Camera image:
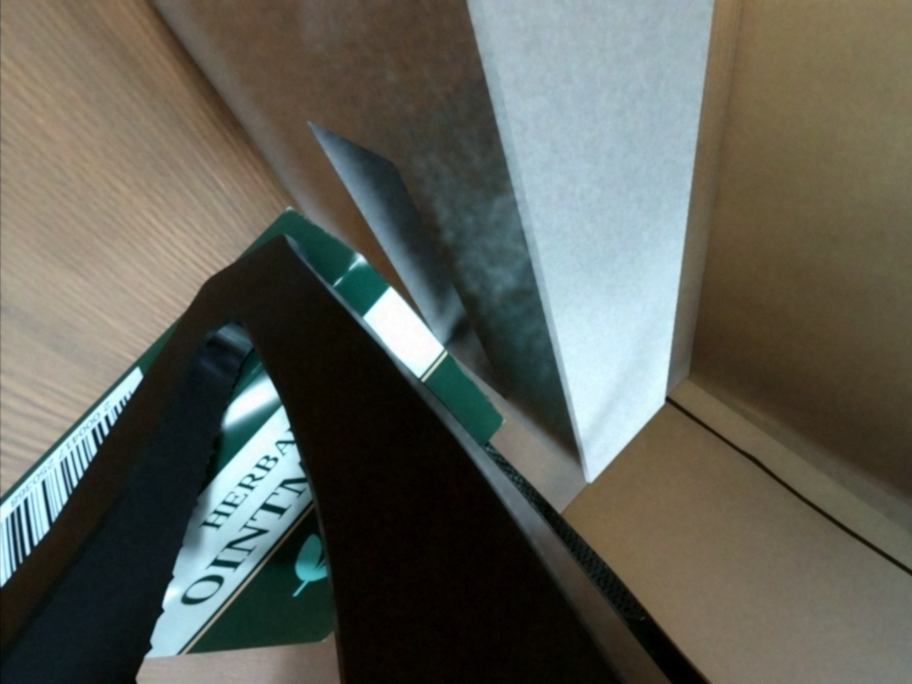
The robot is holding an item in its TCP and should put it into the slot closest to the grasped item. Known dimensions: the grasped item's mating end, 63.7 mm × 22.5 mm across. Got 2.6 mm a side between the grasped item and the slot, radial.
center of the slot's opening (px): (427, 288)
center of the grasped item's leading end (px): (422, 332)
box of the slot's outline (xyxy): [305, 118, 508, 402]
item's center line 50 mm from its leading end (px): (244, 536)
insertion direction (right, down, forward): [0.72, -0.66, 0.19]
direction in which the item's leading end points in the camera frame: [0.65, -0.75, 0.13]
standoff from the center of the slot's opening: 7.3 mm
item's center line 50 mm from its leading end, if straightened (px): (213, 519)
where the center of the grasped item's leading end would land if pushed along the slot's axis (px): (449, 308)

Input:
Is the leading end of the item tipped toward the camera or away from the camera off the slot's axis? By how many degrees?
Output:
toward, 3 deg

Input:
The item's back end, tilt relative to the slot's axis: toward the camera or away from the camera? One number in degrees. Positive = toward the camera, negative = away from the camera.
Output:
-3

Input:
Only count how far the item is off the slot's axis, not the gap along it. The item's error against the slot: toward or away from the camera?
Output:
Toward
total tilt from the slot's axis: 8 deg
